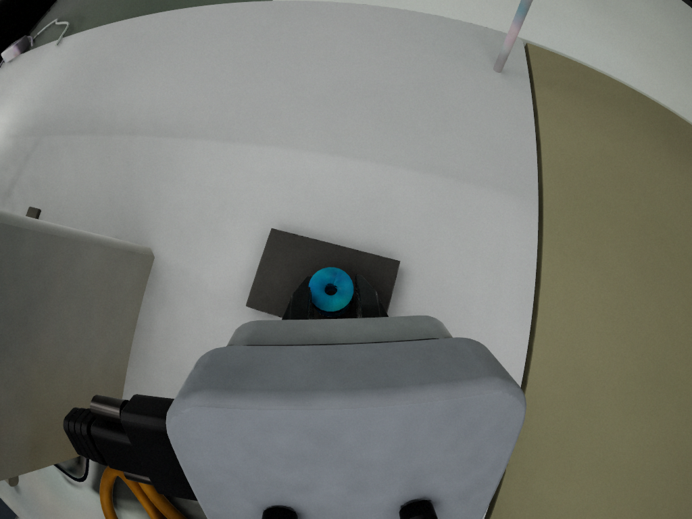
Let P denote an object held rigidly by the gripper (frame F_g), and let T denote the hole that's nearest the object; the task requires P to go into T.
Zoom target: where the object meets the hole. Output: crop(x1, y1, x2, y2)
crop(290, 250, 390, 350)
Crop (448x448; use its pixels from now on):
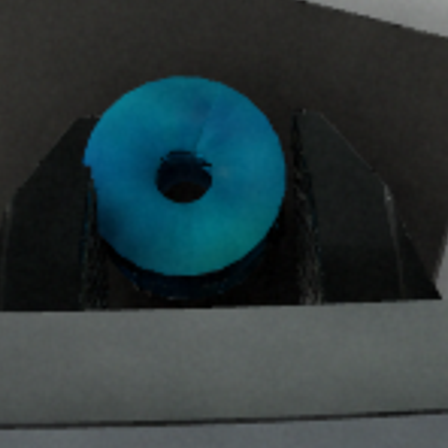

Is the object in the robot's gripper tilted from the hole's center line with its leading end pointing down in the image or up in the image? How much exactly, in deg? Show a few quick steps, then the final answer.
Leading end at (186, 208)
10 mm back along its center line: (184, 188)
If it were straight, that would be at (178, 194)
The difference has a component of 6.4 px up in the image
At about 9.45 px/mm, that's 6.4 / 9.45 = 0.7 mm
Its upper end leans asin(0.7 / 10) = 4° that way, so its leading end points down in the image
Final answer: down, 4°

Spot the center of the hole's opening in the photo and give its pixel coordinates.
(194, 218)

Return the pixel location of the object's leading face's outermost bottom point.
(185, 299)

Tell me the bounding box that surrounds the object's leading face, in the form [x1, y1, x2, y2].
[94, 119, 278, 299]

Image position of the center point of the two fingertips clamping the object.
(184, 126)

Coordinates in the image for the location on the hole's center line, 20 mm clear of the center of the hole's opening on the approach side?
(179, 192)

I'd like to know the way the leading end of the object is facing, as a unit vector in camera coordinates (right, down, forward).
[-0.02, 0.31, 0.95]

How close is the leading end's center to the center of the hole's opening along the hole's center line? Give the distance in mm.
Hard to tell when looking along the axis: about 4 to 23 mm. A side view would help.

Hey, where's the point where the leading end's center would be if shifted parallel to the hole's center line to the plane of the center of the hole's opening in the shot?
(192, 219)
